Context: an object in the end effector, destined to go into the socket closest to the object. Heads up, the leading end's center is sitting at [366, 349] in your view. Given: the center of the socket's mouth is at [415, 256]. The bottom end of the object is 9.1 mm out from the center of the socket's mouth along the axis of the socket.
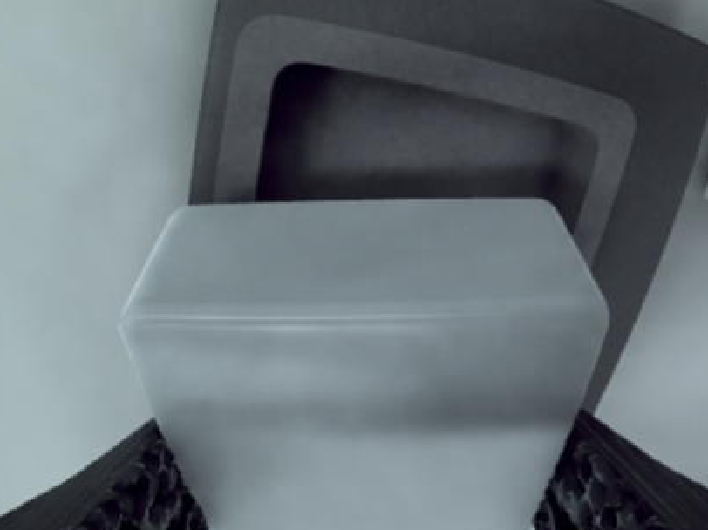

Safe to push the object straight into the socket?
Not yet. Swing the object's back end 10 deg to the right and 9 deg toward the viewer, pivoting on its leading end. Roll it 14 deg clockwise, as seen from its back end. Shift the object 13.8 mm to the right and 9.3 mm toward the viewer. Then push it straight in.
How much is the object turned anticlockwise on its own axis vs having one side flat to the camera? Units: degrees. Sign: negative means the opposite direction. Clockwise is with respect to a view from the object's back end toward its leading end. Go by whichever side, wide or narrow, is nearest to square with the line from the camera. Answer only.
1
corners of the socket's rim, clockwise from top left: [277, 57], [604, 131], [511, 399], [231, 374]
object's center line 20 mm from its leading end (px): [367, 442]
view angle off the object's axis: 44 deg
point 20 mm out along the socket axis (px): [443, 309]
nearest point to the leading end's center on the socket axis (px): [426, 278]
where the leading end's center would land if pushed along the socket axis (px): [360, 323]
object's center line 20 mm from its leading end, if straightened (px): [383, 423]
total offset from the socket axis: 16.6 mm
